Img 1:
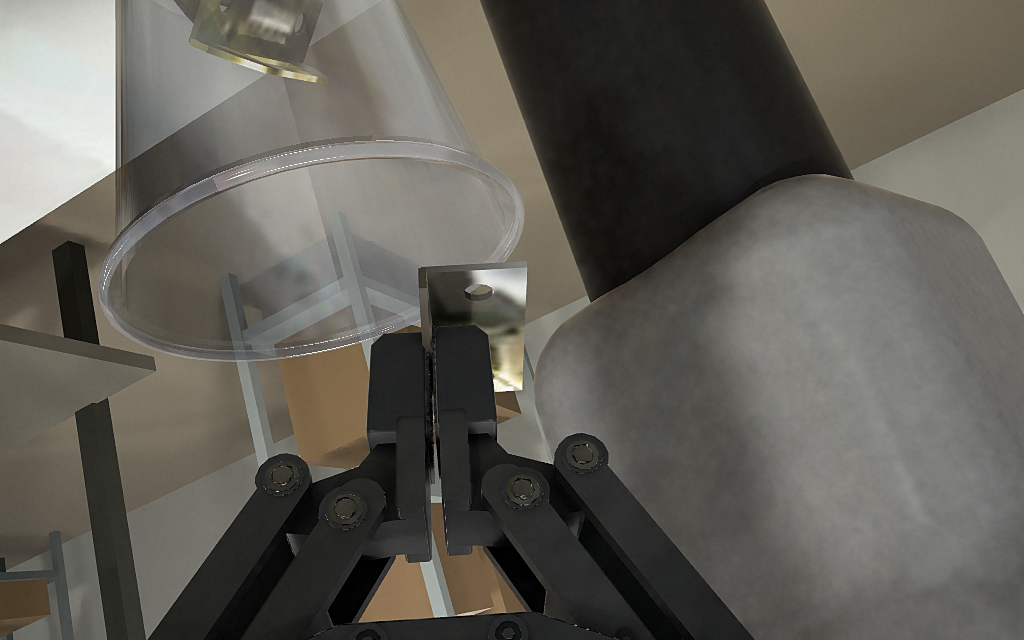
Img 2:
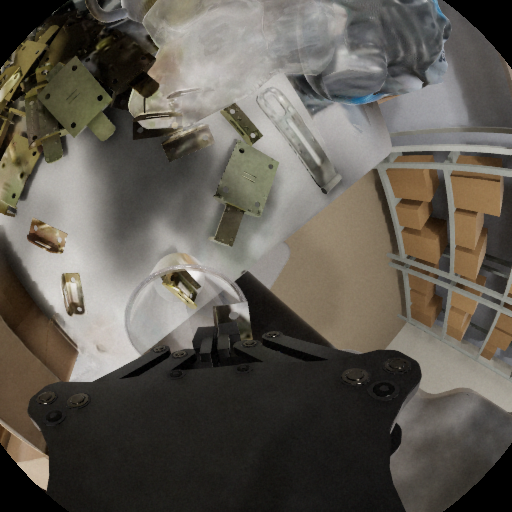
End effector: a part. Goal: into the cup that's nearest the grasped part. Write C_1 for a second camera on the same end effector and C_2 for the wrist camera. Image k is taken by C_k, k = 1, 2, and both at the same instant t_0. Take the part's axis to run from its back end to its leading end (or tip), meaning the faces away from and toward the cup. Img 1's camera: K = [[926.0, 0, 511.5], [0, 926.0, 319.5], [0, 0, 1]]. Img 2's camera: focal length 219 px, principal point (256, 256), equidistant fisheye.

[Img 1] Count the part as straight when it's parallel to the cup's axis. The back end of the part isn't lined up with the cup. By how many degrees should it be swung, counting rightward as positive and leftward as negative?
+13°
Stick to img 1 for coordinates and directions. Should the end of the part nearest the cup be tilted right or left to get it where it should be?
left
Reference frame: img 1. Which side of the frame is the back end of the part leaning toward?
Left
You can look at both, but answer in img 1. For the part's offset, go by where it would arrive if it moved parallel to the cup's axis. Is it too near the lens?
No
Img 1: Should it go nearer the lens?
Yes
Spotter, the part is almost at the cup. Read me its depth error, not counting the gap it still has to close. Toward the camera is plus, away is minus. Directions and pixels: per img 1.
-5 mm
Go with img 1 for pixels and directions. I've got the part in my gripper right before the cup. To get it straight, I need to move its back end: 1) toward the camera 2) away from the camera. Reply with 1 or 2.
2
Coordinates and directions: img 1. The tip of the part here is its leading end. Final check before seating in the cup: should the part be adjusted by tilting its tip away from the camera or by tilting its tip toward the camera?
It should be adjusted by tilting its tip 11° toward the camera.
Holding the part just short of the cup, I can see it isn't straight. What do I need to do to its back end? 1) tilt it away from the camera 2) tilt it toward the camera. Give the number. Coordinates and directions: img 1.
1
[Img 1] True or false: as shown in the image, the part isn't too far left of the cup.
True
